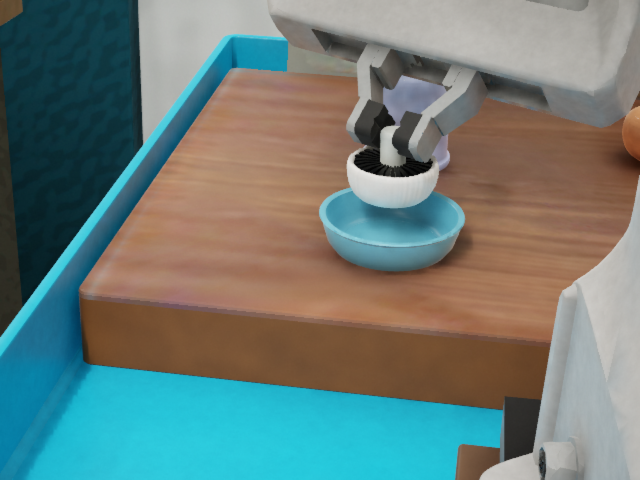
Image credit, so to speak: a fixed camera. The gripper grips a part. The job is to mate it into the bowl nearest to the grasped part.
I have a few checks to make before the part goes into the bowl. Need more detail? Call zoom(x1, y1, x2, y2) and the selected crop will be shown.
zoom(290, 50, 550, 310)
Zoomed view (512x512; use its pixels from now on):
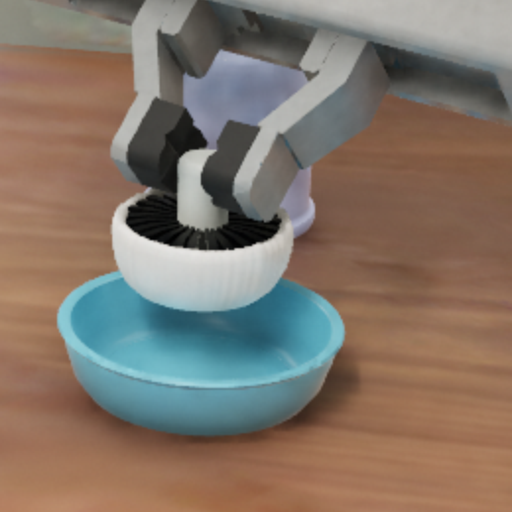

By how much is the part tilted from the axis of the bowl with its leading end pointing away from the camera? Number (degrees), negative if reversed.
0

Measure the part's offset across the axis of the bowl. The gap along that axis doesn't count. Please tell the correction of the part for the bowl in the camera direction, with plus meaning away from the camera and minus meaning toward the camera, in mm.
-9 mm

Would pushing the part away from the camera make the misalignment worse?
Yes

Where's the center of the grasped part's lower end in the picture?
x=198, y=285

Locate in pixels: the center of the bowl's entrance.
x=200, y=320

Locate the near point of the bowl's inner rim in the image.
x=197, y=378

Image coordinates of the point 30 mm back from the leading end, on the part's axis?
x=204, y=176

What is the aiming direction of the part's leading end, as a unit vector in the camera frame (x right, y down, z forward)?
[-0.02, 0.90, 0.44]

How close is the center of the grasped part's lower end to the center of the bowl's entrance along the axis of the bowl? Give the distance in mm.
5 mm

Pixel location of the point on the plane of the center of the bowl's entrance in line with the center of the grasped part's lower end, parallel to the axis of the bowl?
x=197, y=305

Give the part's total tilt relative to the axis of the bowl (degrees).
0°
